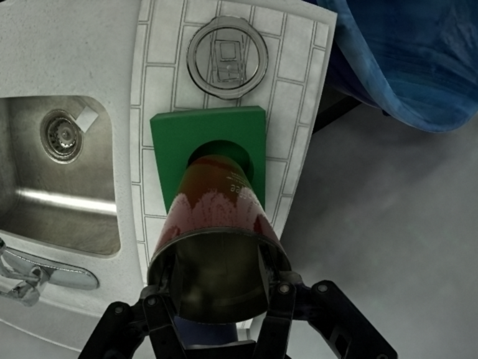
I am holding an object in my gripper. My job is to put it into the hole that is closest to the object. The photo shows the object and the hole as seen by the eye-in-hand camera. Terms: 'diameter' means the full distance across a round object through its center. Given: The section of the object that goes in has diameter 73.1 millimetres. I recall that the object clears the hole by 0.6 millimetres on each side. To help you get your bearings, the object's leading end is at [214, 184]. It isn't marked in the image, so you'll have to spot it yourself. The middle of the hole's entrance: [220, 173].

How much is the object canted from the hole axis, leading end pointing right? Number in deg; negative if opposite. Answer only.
0.2

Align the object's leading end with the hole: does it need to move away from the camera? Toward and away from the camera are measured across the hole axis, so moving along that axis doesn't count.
No

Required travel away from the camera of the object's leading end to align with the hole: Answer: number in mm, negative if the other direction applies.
-11.4

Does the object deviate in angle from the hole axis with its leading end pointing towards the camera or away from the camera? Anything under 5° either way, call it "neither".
neither

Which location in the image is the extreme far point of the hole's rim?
[222, 202]

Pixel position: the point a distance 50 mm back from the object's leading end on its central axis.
[215, 208]

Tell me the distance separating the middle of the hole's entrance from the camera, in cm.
25.7 cm

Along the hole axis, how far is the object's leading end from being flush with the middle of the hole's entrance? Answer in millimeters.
Can't tell exactly from this far: about 0 to 13 mm. A closer look would settle it.

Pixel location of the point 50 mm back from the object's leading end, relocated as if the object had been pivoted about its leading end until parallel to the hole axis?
[215, 209]

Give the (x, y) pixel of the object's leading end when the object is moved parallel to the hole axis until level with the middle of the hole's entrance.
[214, 182]
